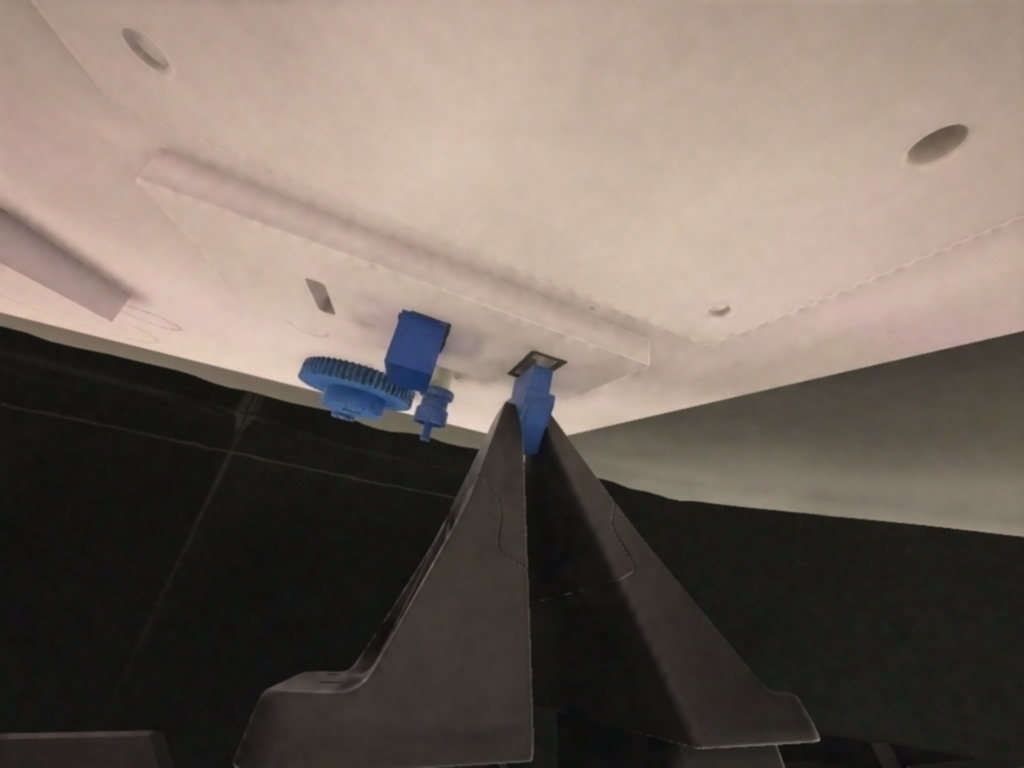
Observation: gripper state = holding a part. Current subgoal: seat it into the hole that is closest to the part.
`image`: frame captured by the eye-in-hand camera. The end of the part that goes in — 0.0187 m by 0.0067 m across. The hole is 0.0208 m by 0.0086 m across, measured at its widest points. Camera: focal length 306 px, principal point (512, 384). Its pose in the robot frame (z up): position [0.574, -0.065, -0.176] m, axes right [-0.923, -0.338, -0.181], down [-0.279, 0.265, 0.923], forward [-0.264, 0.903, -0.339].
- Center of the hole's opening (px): (534, 368)
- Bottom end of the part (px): (532, 375)
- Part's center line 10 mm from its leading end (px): (527, 402)
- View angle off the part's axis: 68°
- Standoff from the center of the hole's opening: 0.7 mm
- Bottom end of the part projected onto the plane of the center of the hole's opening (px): (532, 373)

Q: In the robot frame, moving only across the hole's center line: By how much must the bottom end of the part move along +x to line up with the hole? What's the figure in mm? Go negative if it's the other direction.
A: +1.3

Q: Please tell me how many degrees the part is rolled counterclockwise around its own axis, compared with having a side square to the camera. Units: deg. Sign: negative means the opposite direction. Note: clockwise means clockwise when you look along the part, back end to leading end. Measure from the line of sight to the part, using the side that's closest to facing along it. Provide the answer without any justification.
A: -20

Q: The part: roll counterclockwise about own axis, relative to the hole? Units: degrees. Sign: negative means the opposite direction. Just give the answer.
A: 0

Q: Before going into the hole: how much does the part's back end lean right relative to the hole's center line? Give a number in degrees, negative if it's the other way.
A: 0

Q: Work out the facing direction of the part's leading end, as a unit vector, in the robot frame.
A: [0.00, -0.01, -1.00]

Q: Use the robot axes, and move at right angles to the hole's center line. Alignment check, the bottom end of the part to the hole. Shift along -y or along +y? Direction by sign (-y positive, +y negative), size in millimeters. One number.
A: +4.1

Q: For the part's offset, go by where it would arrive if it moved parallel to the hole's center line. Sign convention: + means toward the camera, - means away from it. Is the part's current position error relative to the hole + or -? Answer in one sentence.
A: The error is -.

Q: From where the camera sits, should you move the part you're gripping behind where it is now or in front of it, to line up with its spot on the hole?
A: In front

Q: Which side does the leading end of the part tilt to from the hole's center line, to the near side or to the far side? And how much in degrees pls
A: 0°
